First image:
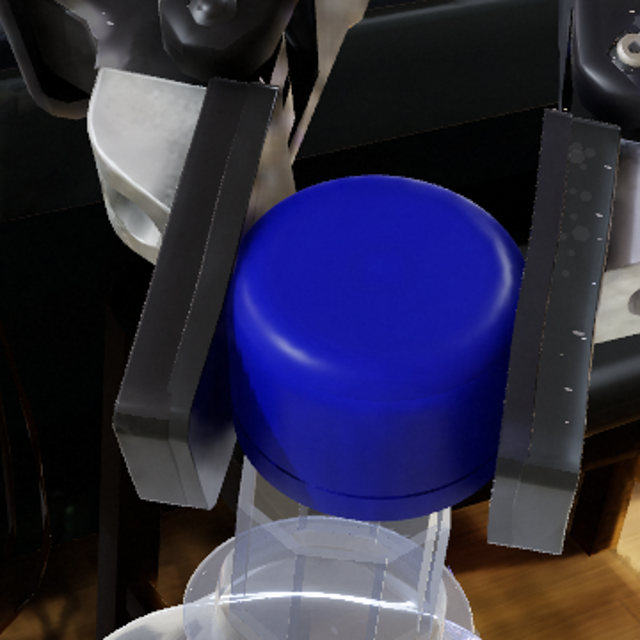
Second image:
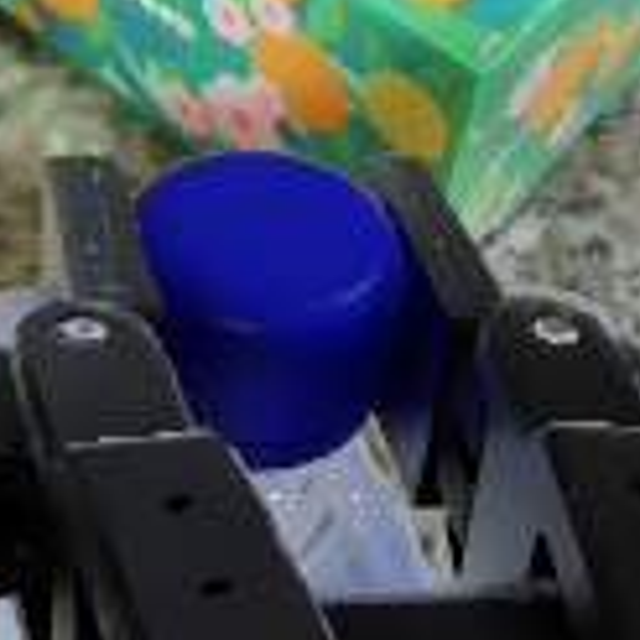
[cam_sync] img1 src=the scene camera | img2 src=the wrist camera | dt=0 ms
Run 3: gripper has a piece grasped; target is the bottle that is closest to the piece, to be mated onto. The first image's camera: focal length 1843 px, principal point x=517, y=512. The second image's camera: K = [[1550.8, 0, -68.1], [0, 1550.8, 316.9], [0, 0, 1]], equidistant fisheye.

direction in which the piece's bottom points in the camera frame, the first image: [-0.09, 0.59, 0.81]
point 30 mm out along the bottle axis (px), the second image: x=279, y=276
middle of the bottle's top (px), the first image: x=347, y=487
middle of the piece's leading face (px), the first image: x=376, y=407
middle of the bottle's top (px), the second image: x=249, y=425
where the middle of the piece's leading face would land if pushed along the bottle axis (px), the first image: x=363, y=493
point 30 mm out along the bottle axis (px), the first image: x=380, y=251
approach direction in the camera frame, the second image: [0.07, 0.54, 0.84]
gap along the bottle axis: 12 mm
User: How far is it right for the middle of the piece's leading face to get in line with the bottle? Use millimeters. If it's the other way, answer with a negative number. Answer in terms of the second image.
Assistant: 2
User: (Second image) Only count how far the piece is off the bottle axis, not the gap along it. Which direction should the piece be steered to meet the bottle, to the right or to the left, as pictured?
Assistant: It should be steered to the right.
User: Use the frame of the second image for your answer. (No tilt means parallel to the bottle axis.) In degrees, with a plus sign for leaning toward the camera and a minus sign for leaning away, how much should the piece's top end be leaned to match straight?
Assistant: +14°
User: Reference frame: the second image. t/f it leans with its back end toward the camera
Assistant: false
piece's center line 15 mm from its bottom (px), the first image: x=380, y=308
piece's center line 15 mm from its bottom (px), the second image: x=259, y=266
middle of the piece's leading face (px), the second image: x=242, y=370
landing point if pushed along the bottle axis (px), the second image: x=232, y=423
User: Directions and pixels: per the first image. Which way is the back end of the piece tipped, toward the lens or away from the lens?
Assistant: Toward the lens
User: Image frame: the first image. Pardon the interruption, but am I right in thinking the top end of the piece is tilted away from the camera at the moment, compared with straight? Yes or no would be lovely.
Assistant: No
